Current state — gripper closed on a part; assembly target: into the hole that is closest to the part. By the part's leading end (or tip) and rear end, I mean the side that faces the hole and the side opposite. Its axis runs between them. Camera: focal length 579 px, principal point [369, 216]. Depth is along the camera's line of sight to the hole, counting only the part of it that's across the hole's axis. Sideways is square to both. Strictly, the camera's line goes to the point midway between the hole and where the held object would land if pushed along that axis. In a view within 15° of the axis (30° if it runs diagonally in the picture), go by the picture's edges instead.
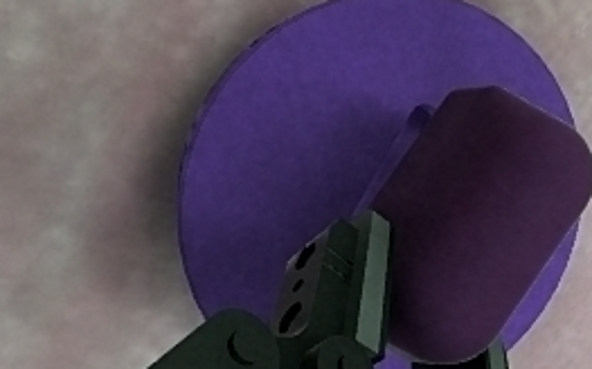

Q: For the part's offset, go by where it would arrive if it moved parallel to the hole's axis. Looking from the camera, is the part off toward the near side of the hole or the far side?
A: Near side
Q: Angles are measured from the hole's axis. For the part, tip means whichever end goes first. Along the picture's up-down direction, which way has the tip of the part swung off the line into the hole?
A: Downward
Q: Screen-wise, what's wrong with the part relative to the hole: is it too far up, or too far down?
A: It's too far up on the screen.
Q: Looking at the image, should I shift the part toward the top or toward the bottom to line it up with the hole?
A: Shift it toward the bottom of the image.
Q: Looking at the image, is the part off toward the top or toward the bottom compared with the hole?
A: It's off toward the top of the image.
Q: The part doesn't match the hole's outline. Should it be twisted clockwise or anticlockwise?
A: anticlockwise
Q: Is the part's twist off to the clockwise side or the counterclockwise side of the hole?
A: clockwise
